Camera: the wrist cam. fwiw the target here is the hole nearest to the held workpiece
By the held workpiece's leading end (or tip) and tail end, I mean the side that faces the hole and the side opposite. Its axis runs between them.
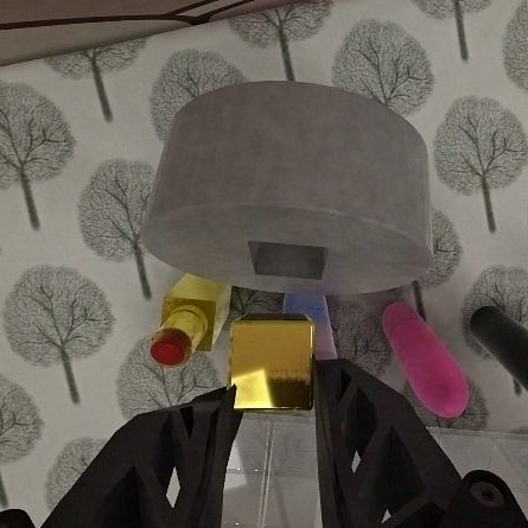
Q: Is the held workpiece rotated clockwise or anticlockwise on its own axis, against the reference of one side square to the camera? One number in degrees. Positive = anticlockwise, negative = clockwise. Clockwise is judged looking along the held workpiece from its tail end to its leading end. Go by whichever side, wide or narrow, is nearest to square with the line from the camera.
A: 1.3
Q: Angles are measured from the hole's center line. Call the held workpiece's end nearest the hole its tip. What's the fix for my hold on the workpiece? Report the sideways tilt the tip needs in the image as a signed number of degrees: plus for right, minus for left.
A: 4.3°
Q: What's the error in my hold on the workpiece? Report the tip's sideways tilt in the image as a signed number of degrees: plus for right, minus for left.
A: -4.3°
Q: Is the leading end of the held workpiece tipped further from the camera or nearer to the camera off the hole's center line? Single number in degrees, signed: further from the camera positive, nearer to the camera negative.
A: -12.7
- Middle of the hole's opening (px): [288, 262]
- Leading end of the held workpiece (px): [275, 316]
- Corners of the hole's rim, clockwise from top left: [247, 240], [329, 247], [321, 279], [255, 274]
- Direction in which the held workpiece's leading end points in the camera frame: [0.01, -0.97, 0.24]
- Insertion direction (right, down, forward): [0.06, -0.89, 0.46]
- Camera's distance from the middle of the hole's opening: 13.8 cm
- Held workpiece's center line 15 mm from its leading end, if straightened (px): [268, 372]
